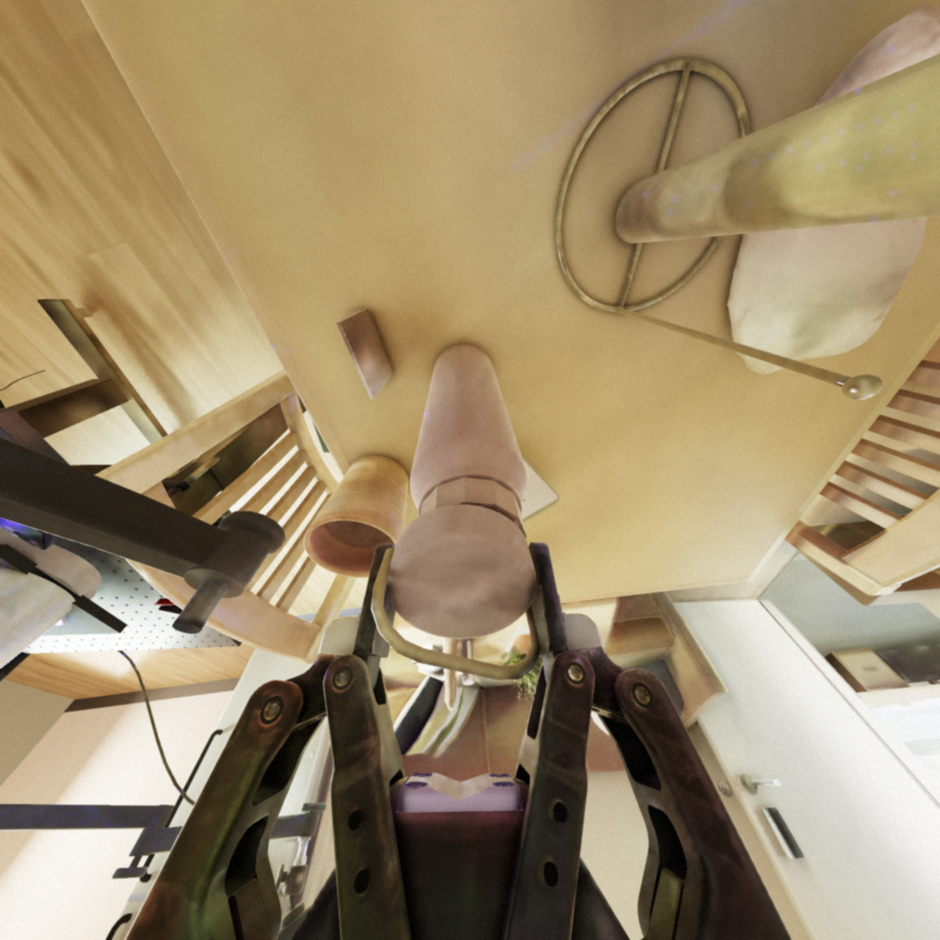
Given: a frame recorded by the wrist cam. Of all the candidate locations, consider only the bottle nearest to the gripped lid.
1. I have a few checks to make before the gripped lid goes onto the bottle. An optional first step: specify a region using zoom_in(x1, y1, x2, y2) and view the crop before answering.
zoom_in(350, 390, 660, 700)
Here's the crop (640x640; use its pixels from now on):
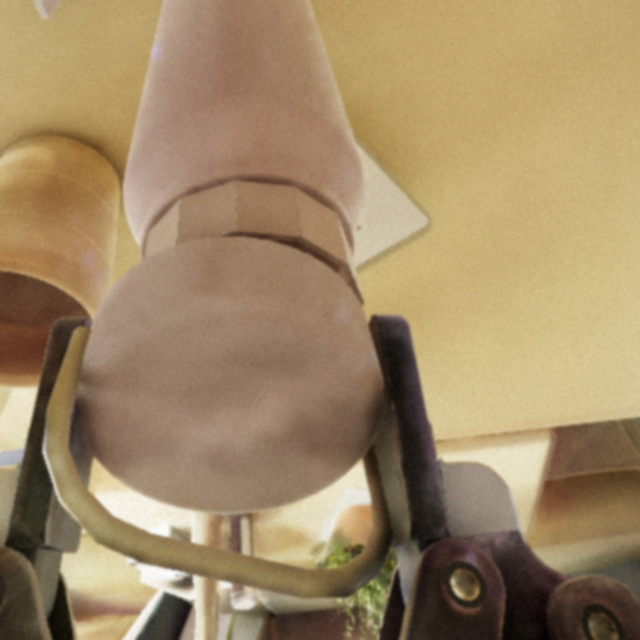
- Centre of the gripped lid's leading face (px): [230, 348]
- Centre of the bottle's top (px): [250, 314]
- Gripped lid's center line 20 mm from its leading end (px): [229, 429]
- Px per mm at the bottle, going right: 4.3
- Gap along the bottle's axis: 11 mm
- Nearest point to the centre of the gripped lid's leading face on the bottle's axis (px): [252, 356]
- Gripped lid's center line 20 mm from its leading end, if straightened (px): [231, 438]
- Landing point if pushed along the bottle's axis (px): [230, 306]

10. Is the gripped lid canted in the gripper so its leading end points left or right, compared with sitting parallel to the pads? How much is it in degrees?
0°

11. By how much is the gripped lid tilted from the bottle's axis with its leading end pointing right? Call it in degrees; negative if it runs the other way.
1

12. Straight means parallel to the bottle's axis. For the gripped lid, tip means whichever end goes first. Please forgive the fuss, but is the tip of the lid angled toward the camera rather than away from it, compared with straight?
No

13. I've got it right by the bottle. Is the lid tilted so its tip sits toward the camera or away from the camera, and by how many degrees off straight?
Tip away from the camera, 9°

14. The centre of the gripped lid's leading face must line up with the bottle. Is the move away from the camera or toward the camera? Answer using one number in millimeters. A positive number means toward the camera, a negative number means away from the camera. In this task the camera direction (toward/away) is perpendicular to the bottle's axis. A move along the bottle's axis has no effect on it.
-3

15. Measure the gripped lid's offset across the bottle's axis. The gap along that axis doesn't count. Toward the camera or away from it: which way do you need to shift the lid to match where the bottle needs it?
Away
